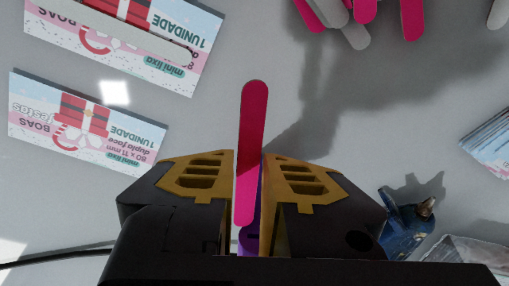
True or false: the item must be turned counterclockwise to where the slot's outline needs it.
False
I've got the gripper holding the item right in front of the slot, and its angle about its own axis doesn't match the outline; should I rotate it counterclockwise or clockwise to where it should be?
Rotate it 12° clockwise.
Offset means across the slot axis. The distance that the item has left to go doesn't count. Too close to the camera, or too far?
Too far.
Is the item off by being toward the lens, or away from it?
Away from the lens, 3.3 mm.
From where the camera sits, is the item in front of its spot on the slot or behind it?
behind
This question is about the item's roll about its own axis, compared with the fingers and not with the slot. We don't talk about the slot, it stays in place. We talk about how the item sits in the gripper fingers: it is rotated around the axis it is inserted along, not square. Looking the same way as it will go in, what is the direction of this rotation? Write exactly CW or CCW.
CCW
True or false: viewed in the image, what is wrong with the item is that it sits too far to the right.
False
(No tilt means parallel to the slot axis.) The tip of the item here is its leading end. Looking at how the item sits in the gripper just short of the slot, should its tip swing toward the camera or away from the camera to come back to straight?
Its tip should swing 2° away from the camera.
